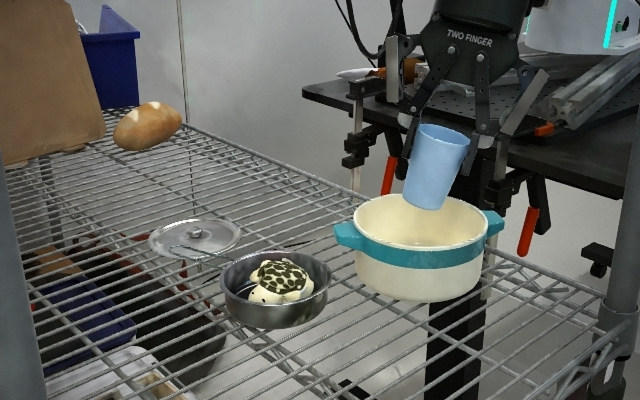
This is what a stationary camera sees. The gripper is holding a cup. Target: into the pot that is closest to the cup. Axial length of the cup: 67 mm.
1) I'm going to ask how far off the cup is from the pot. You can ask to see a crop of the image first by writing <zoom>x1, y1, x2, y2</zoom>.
<zoom>280, 20, 560, 300</zoom>
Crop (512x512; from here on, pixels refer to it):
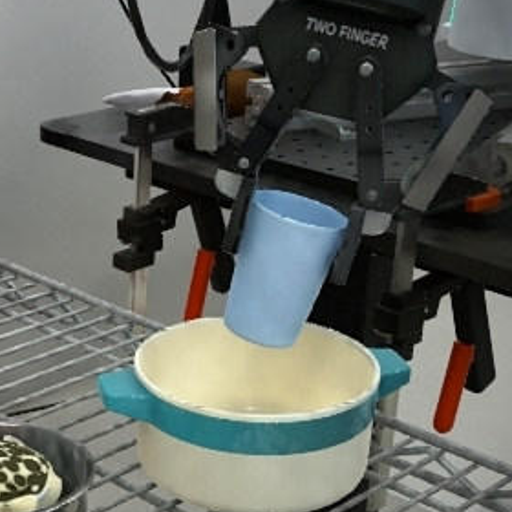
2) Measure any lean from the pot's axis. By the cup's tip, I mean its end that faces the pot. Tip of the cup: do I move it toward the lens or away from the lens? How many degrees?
Away from the lens, 2°
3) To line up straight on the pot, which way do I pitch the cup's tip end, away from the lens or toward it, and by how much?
Away from the lens, 2°
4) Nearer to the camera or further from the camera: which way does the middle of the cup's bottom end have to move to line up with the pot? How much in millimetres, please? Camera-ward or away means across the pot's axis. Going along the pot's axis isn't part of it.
Can't tell exactly from this view: somewhere between 3.0 mm nearer and 7.0 mm further. I'd look again from closer, or from another side.
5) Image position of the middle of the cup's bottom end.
[259, 332]
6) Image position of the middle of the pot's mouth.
[256, 361]
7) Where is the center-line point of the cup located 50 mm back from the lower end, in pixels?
[289, 240]
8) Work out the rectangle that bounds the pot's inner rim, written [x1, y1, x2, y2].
[138, 316, 374, 414]
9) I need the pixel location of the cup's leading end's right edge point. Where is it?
[295, 343]
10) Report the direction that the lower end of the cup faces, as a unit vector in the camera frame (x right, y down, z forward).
[-0.24, 0.89, 0.38]
